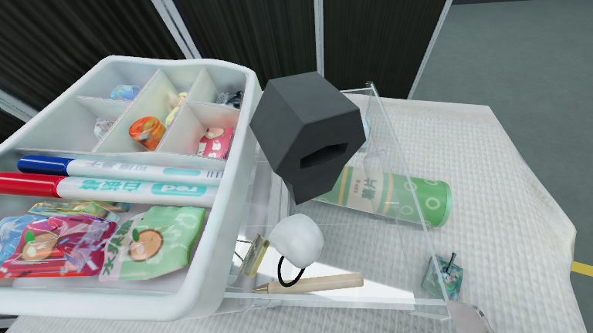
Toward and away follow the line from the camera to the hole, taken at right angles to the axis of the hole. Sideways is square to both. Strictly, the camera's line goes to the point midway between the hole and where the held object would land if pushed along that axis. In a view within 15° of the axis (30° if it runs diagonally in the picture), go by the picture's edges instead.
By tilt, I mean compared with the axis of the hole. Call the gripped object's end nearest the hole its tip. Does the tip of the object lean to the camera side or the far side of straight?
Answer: It leans to the camera side, by 5.5°.
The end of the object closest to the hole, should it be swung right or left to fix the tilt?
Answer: It should be swung left.
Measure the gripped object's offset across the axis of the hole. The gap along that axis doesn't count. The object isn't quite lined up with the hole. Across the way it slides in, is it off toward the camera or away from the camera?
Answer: toward
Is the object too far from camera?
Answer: No
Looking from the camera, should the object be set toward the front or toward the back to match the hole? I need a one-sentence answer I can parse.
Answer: It should be set toward the back.
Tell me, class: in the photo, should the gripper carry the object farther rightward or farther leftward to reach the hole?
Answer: It should carry it farther leftward.
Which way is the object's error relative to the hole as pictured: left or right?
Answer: Right
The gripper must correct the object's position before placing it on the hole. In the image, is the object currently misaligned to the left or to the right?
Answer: To the right
